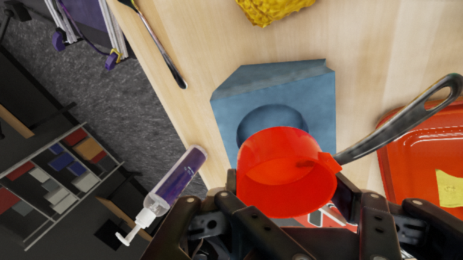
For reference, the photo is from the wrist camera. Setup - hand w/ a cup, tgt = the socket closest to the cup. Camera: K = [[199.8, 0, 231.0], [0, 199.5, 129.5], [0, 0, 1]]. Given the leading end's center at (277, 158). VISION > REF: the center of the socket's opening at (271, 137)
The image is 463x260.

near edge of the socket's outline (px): (262, 105)
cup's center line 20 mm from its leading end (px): (281, 175)
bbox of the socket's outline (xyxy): [236, 103, 308, 165]
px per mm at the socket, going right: 1.0
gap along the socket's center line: 37 mm
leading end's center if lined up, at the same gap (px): (277, 158)
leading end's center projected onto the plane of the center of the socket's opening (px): (271, 136)
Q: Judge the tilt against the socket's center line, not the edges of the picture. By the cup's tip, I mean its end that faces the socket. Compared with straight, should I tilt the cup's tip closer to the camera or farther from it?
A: Farther from the camera.
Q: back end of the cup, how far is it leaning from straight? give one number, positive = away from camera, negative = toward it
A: +7°
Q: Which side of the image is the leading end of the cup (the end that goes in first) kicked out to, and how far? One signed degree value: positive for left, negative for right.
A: -3°
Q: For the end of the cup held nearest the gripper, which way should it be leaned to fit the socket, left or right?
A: right
